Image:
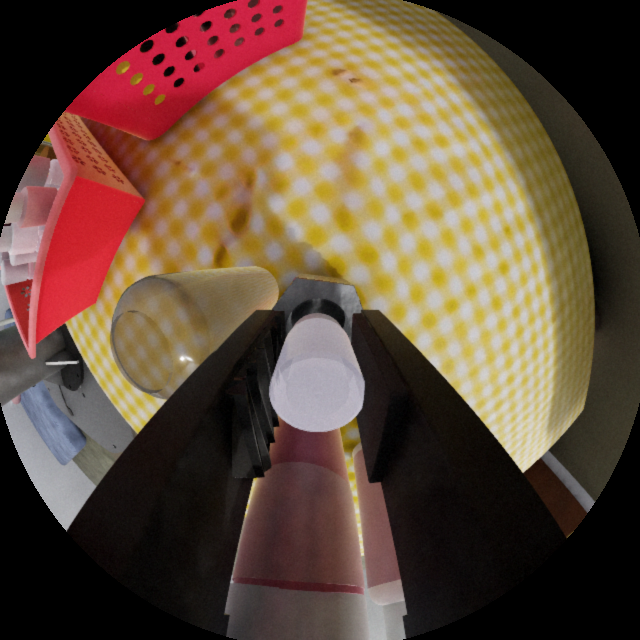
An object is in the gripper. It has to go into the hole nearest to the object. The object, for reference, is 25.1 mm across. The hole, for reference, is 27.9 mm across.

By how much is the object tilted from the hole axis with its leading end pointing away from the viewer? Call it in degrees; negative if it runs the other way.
0
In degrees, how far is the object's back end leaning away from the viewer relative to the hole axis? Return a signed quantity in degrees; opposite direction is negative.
0
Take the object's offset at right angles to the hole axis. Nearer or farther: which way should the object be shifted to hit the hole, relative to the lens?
Nearer
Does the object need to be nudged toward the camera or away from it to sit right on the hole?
Toward it
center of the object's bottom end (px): [317, 339]
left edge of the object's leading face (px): [290, 339]
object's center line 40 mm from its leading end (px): [317, 388]
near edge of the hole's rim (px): [318, 298]
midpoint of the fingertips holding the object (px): [317, 349]
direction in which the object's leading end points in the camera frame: [-0.01, -0.24, 0.97]
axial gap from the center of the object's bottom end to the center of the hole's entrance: 3.0 mm
